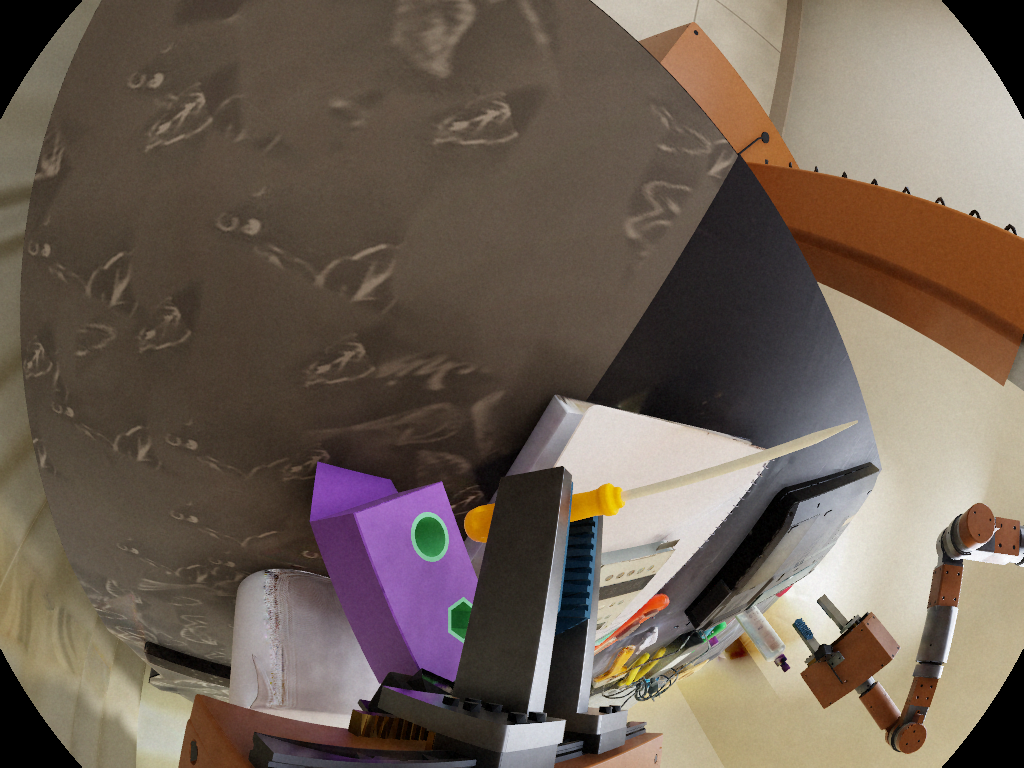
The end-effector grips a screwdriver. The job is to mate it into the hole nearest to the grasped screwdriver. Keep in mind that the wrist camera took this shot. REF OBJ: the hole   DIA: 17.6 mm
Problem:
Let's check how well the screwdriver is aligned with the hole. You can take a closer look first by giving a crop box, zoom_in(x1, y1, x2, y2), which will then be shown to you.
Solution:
zoom_in(370, 480, 520, 630)
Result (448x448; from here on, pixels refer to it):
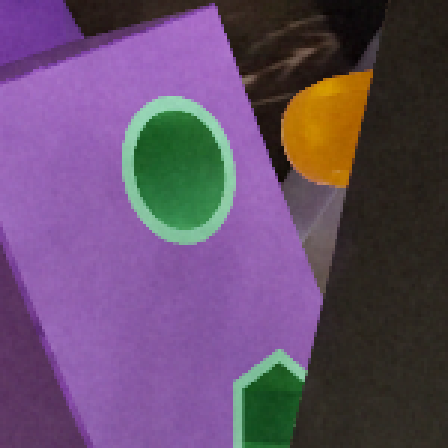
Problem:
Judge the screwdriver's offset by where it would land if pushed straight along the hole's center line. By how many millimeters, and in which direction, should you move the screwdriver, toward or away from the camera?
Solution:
4 mm away from the camera
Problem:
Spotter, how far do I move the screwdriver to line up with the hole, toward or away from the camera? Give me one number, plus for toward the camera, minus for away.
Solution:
-4 mm
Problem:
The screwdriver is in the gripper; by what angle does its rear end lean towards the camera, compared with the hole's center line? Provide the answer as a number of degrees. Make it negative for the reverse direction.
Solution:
-3
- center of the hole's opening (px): [181, 169]
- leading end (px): [300, 138]
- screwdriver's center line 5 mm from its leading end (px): [331, 133]
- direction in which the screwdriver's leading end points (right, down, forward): [-0.83, 0.32, 0.46]
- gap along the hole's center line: 27 mm
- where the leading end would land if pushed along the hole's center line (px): [157, 160]
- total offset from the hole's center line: 4 mm
